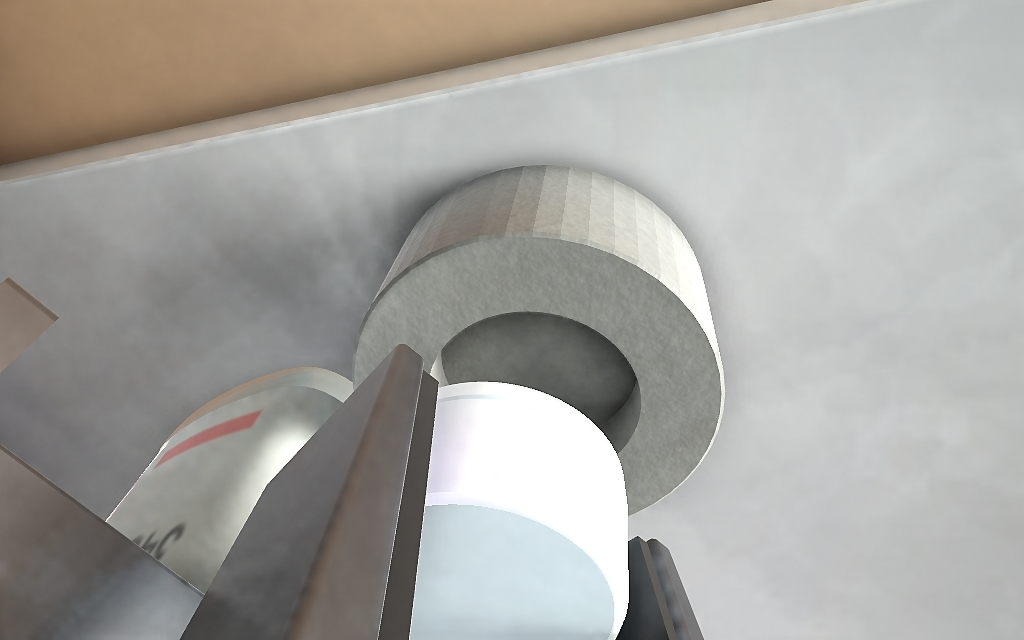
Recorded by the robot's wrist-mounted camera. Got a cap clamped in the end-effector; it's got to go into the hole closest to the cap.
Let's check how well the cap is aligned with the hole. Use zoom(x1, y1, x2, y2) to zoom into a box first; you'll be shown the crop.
zoom(320, 20, 940, 640)
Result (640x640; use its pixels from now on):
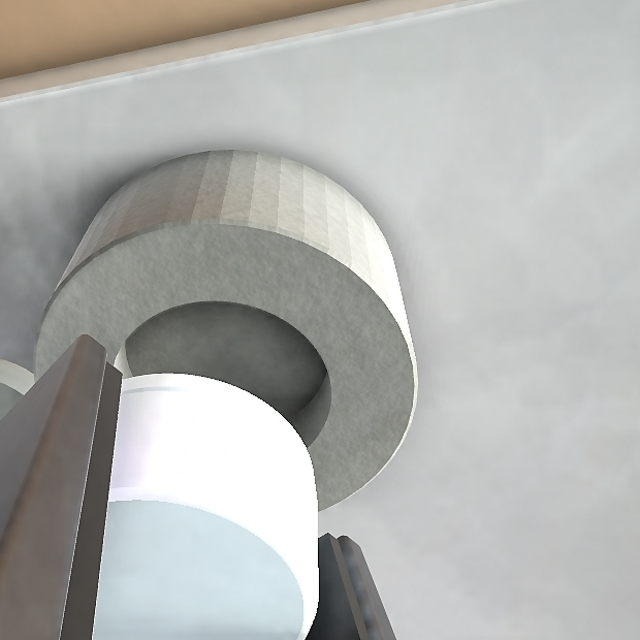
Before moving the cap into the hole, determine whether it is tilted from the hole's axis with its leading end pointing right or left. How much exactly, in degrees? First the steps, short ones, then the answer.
Leading end at (180, 479)
20 mm back along its center line: (159, 600)
If it were straight, that would be at (158, 600)
The difference has a component of 0.7 px right
At about 8.42 px/mm, that's 0.7 / 8.42 = 0.1 mm
Its rear end leans asin(0.1 / 20) = 0° that way
Final answer: 0 degrees
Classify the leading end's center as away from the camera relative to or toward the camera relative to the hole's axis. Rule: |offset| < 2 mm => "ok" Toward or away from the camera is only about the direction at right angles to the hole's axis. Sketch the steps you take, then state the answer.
Leading end at (180, 479), hole at (219, 394)
Gap along the axis ≈ 28.4 mm
Pushed straight in, it lands at (202, 362)
Its miss has a component of 29.6 px toward the camera
Scale that way ≈ 4.54 px/mm
Offset = 29.6 / 4.54 = 6.5 mm
Final answer: Toward
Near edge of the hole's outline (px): (236, 302)
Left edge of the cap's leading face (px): (50, 458)
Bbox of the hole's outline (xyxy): [111, 301, 331, 475]
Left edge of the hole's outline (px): (111, 376)
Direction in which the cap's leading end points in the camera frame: [0.11, -0.52, 0.85]
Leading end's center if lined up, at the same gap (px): (202, 516)
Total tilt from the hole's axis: 0 degrees
